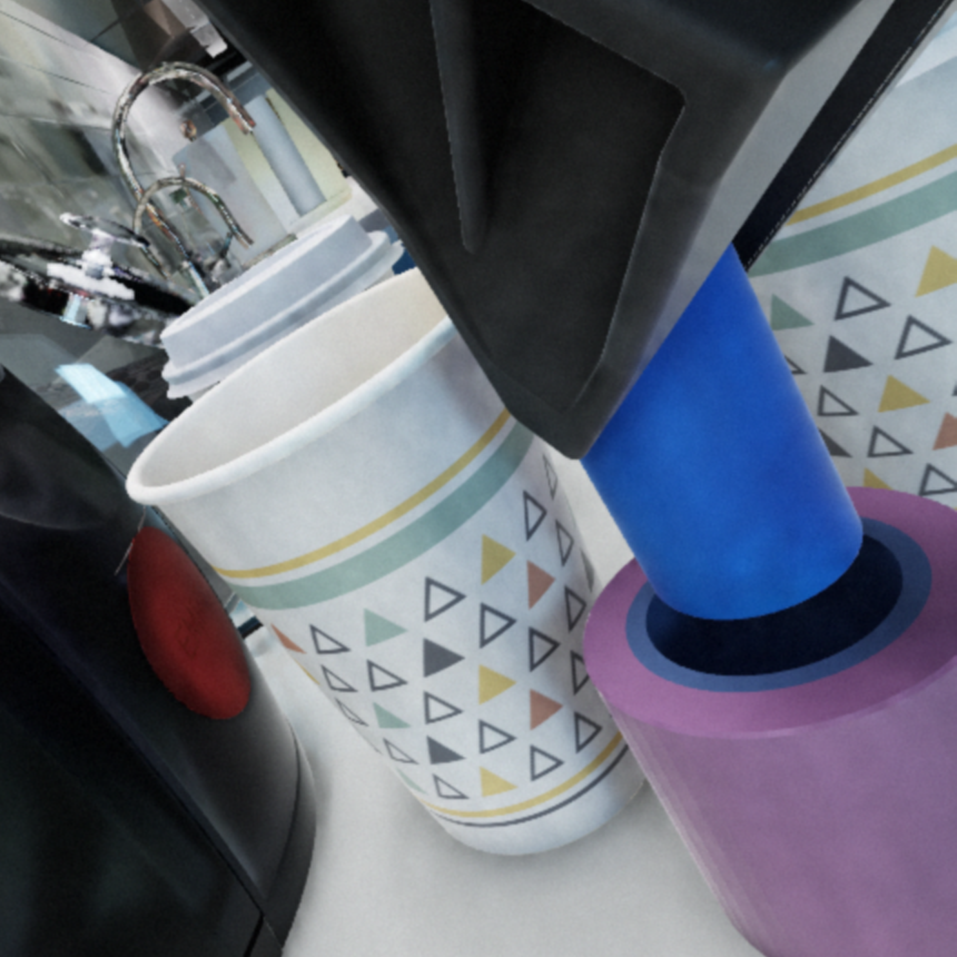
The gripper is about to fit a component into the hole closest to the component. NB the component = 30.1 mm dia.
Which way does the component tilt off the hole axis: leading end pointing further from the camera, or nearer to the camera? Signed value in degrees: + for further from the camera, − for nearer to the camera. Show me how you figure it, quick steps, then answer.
Leading end at (750, 553)
30 mm back along its center line: (671, 397)
If it were straight, that would be at (673, 391)
The difference has a component of 4.8 px nearer to the camera
At about 2.79 px/mm, that's 4.8 / 2.79 = 1.7 mm
Its top leans asin(1.7 / 30) = 3° that way, so its leading end points further from the camera
So: 3

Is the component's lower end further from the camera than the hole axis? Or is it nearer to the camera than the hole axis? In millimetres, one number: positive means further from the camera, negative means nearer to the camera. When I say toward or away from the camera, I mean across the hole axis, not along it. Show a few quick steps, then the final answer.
Leading end at (750, 553), hole at (763, 595)
Gap along the axis ≈ 7.1 mm
Pushed straight in, it lands at (767, 588)
Its miss has a component of 5.4 px further from the camera
Scale that way ≈ 3.96 px/mm
Offset = 5.4 / 3.96 = 1.4 mm
So: 1.4

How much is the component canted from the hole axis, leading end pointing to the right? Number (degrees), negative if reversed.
1
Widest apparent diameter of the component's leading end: 217 px
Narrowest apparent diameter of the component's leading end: 120 px
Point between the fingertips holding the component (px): (602, 370)
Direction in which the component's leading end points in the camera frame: [0.56, 0.77, 0.31]
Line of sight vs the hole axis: 54°
